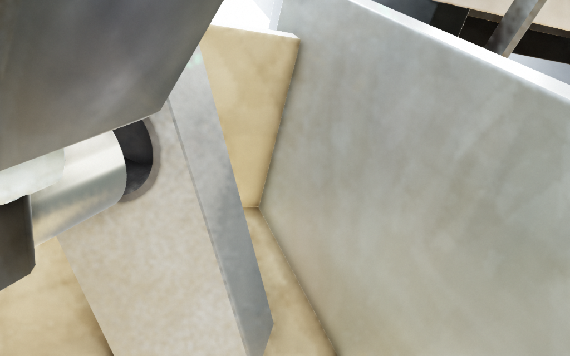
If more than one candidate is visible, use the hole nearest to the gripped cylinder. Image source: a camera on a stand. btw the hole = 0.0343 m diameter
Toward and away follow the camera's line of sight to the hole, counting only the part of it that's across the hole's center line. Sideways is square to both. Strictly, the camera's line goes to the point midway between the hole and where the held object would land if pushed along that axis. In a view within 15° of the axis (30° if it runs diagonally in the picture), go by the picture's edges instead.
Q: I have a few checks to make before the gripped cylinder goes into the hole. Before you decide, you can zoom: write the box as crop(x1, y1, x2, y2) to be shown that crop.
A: crop(10, 30, 220, 240)
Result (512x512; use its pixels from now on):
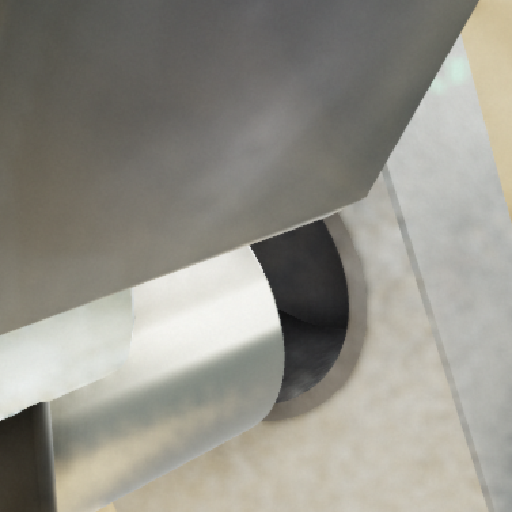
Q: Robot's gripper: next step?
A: Swing the gripped cylinder's rear end 9 degrees toward the bottom of the picture and 11 degrees to the near side, pivoting on its leading end. Move the gripped cylinder 1.3 mm toward the top of the picture and 1.6 mm to the near side. Then slide it straight in.
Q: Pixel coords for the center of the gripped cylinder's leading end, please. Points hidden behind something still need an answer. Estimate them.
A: (180, 305)
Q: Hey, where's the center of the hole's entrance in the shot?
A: (210, 273)
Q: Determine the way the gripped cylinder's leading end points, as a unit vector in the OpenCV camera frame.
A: [0.45, -0.37, 0.81]
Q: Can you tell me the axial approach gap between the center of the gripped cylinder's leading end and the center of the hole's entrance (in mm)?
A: 5.0
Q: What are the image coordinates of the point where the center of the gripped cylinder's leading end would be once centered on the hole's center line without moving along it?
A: (182, 289)
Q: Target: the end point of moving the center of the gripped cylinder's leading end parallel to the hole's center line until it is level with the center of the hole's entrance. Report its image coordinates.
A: (208, 288)
